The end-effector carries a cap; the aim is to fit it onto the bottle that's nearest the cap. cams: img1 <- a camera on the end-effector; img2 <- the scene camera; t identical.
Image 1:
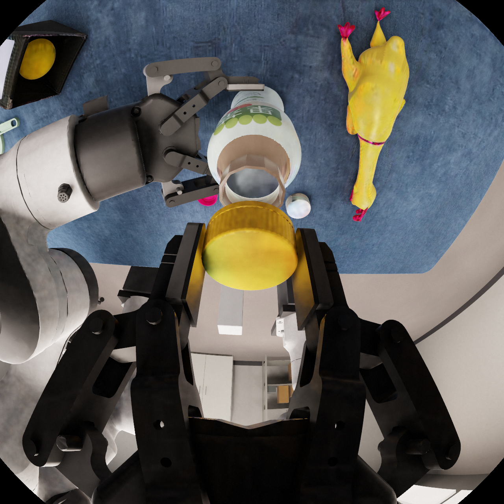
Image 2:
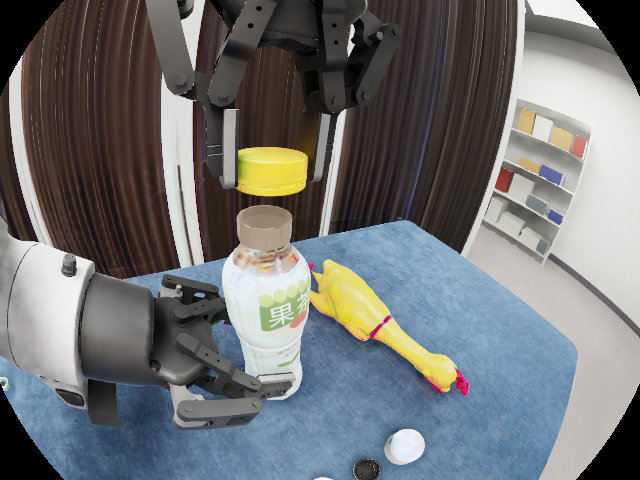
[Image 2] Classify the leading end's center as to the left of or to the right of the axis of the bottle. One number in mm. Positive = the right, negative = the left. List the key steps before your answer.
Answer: Leading end at [269, 183], bottle at [264, 216]
Gap along the axis ≈ 22.7 mm
Pushed straight on, it lands at [268, 220]
Its miss has a component of 3.5 px to the right
Scale that way ≈ 1.69 px/mm
Offset = 3.5 / 1.69 = 2.1 mm
Answer: 2.1
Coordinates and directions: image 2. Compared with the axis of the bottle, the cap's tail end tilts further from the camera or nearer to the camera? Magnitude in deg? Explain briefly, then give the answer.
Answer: Leading end at [269, 183]
10 mm back along its center line: [269, 165]
If it were straight, that would be at [270, 165]
The difference has a component of 0.0 px further from the camera
At about 0.47 px/mm, that's 0.0 / 0.47 = 0.0 mm
Its tail end leans asin(0.0 / 10) = 0° that way
Answer: 0°
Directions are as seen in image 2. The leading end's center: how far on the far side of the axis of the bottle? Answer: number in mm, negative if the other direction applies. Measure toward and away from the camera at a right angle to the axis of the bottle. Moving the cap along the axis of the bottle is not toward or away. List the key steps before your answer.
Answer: Image 2: leading end at [269, 183], bottle at [264, 216]
Image 1: leading end at [250, 236], bottle at [251, 195]
Let g be the gap along the axis, d the offset away from image 2's camera, and s the offset to the right in image 2
s ≈ 2.1 mm
In image 2 it looks 17.7 mm out along the axis: 0.9 g + 0.44 d = 17.7
In image 1 it looks 18.0 mm out along the axis: 0.56 g - 0.77 d + 0.31 s = 18.0
Solving: g = 22.6 mm, d = -6.1 mm
Answer: -6.1
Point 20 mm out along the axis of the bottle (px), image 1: [251, 221]
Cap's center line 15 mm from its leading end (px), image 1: [249, 262]
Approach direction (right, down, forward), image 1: [0.01, -0.75, 0.66]
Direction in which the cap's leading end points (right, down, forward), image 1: [0.01, -0.75, 0.66]
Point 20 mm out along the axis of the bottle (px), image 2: [265, 184]
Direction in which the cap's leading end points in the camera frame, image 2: [-0.11, 0.85, 0.51]
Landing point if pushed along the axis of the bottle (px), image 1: [251, 205]
